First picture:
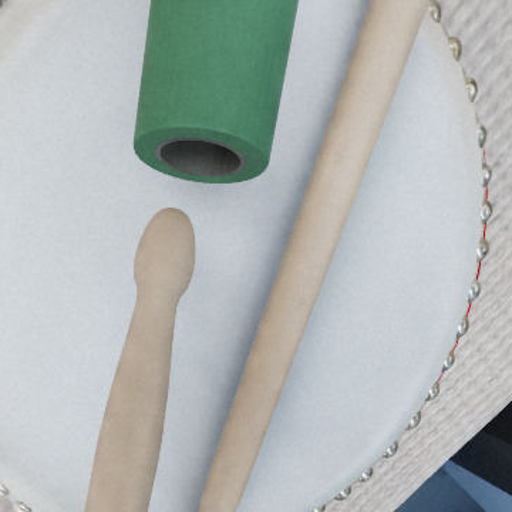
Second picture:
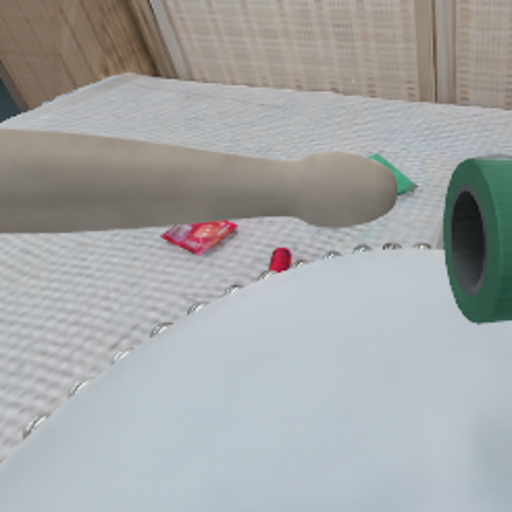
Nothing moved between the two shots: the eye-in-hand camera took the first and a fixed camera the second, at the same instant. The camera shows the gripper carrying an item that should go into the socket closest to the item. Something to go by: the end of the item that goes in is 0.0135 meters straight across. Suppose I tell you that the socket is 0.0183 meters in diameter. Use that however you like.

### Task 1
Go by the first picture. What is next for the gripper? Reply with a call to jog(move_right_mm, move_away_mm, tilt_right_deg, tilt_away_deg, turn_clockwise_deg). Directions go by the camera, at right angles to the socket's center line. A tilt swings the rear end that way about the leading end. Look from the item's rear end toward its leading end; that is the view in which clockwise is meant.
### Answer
jog(3.8, 8.4, 3, 1, 0)
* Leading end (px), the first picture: (174,209)
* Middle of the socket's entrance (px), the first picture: (200,158)
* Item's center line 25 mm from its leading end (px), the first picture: (151,330)
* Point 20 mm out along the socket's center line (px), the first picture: (185,255)
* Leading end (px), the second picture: (397,191)
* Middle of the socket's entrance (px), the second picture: (466,239)
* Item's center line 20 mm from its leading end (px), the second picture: (280,188)
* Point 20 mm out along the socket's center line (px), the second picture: (359,244)
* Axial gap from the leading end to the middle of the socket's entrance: 13.1 mm
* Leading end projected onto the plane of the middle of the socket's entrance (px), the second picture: (465,190)
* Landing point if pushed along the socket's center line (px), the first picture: (184,140)

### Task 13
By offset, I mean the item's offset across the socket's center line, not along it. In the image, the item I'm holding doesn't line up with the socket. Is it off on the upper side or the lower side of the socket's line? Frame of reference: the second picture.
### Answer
upper
